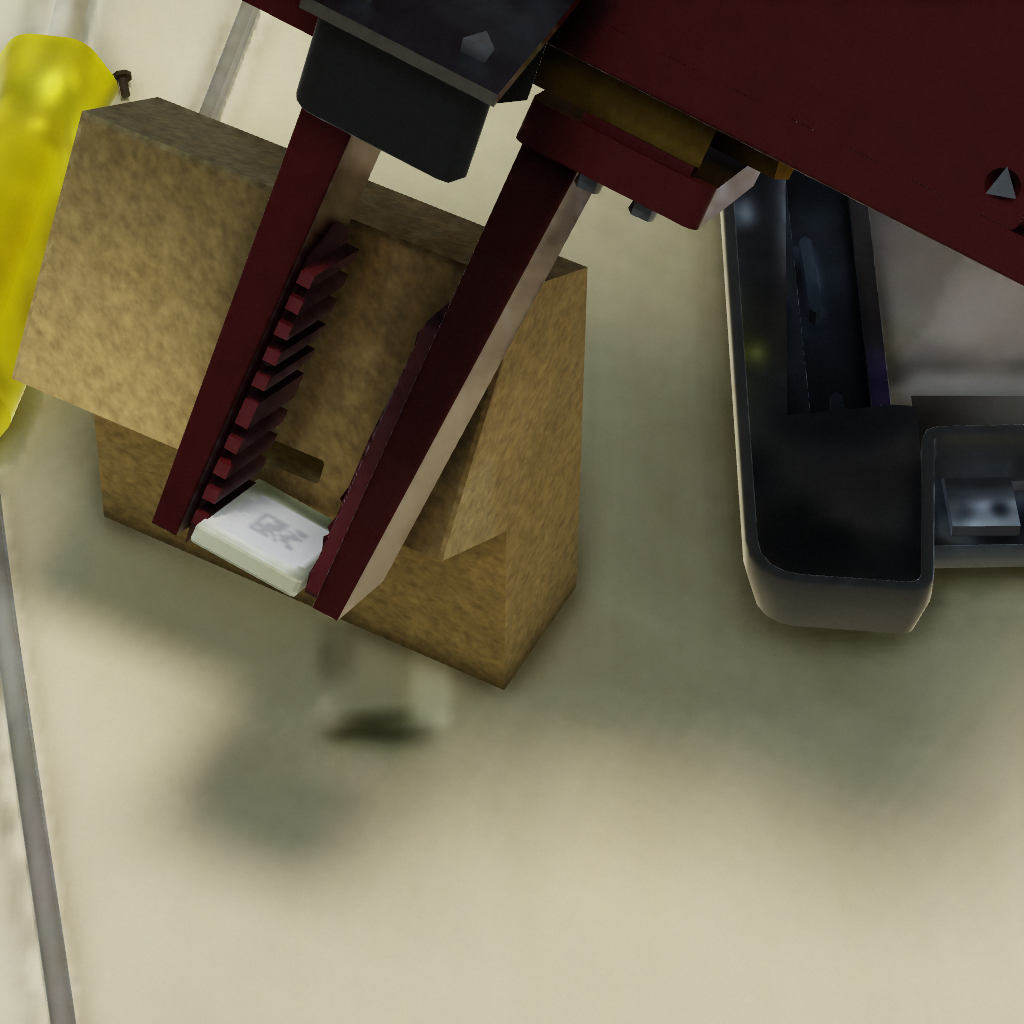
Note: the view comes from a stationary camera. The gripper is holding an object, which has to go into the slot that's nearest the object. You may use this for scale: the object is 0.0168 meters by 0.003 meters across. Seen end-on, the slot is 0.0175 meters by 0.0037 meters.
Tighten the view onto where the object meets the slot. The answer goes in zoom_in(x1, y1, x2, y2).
zoom_in(140, 270, 500, 630)
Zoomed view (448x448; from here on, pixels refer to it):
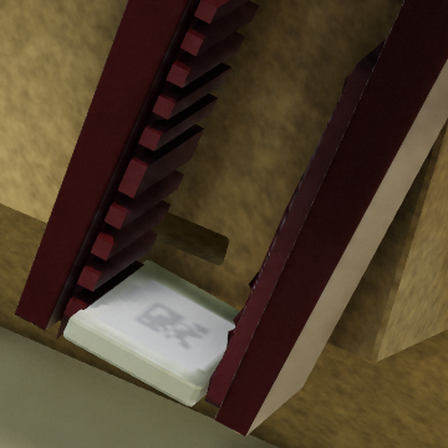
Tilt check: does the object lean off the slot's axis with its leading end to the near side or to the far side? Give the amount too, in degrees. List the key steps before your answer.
If it were straight, the object would be seen about 28° from end-on
It's seen about 24° from end-on
Its tail end leans 28 - 24 = 4° to the near side, so its leading end points to the far side
Answer: far side, 4 degrees
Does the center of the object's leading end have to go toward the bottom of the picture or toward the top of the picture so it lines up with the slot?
up
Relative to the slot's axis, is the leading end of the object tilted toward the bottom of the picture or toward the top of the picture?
up
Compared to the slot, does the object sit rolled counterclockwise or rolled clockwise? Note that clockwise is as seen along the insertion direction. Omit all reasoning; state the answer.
clockwise
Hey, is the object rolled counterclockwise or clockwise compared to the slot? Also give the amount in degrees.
clockwise, 9 degrees
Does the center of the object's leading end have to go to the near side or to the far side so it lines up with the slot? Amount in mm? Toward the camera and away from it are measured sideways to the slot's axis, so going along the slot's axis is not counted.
far side, 5.8 mm
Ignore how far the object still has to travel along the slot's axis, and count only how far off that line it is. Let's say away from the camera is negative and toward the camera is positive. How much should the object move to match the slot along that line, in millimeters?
-5.8 mm
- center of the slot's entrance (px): (161, 225)
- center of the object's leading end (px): (205, 302)
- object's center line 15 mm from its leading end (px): (162, 336)
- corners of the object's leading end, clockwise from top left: (147, 257), (273, 326), (263, 348), (137, 278)
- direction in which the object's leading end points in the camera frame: [0.28, -0.25, 0.93]
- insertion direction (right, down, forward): [0.39, -0.18, 0.91]
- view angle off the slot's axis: 28 degrees
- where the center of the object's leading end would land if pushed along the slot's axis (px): (234, 290)
